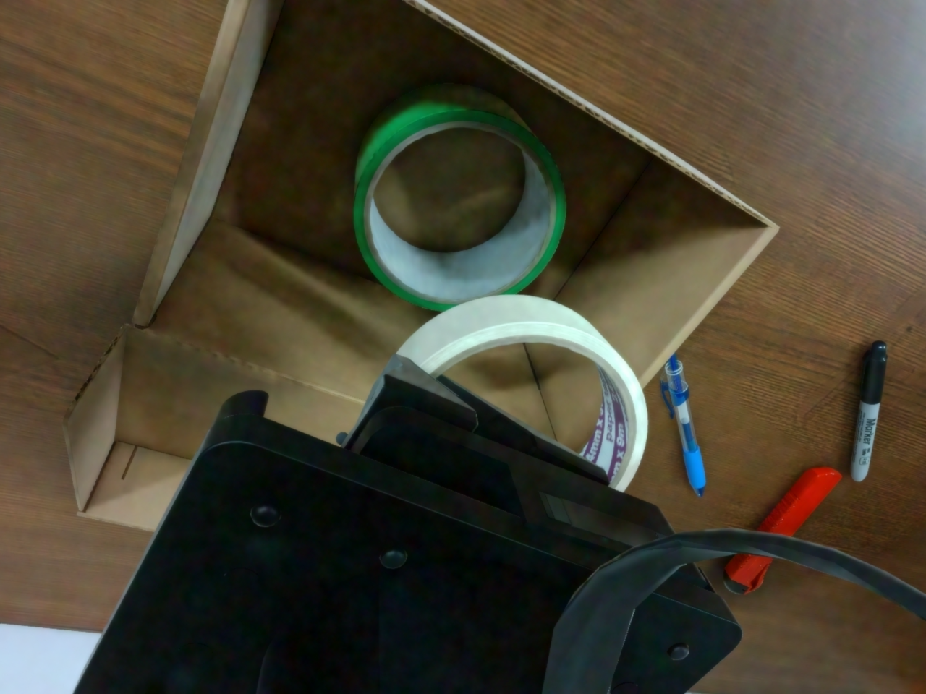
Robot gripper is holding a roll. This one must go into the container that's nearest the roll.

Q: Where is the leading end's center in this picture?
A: (500, 411)

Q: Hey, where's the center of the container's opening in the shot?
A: (463, 276)

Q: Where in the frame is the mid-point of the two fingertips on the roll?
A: (405, 378)

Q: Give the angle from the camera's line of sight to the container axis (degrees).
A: 29

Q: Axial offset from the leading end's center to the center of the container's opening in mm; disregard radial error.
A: 25.1 mm

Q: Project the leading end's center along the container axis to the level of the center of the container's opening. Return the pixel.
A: (488, 370)

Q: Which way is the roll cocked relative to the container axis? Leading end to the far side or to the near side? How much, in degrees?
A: 9° to the far side

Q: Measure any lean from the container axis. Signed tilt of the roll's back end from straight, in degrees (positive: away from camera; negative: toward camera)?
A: -9°

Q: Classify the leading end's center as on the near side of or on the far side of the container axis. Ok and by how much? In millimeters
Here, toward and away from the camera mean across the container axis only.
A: 43.6 mm to the far side

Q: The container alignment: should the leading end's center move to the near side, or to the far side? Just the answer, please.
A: near side

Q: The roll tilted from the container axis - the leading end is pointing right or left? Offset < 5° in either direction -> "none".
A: none
